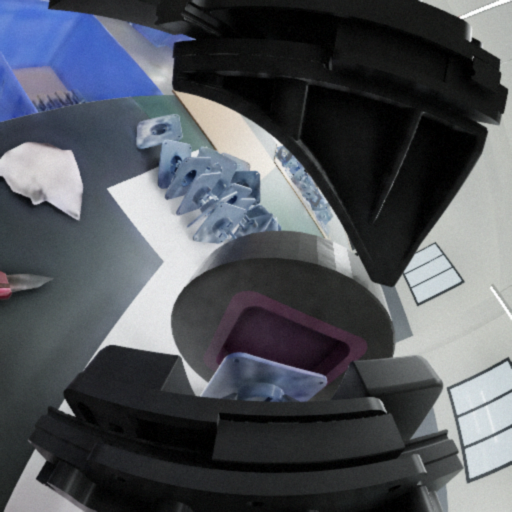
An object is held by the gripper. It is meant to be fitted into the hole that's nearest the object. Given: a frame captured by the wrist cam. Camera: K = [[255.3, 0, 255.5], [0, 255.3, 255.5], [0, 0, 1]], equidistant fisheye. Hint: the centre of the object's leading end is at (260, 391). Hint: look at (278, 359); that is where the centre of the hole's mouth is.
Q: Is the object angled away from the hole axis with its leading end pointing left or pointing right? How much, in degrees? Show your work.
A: Leading end at (260, 391)
10 mm back along its center line: (260, 404)
If it were straight, that would be at (257, 404)
The difference has a component of 2.8 px right
At about 1.64 px/mm, that's 2.8 / 1.64 = 1.7 mm
Its tail end leans asin(1.7 / 10) = 10° that way, so its leading end points left
Answer: Left, 10 deg
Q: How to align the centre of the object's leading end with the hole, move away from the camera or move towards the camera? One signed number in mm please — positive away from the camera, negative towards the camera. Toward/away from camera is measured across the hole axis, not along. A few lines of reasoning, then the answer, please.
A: Leading end at (260, 391), hole at (278, 359)
Gap along the axis ≈ 13.8 mm
Pushed straight in, it lands at (264, 374)
Its miss has a component of 17.3 px away from the camera
Scale that way ≈ 0.88 px/mm
Offset = 17.3 / 0.88 = 19.7 mm
Answer: -19.7
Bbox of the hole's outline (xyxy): [212, 300, 356, 397]
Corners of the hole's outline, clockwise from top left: (247, 300), (356, 347), (298, 397), (212, 364)
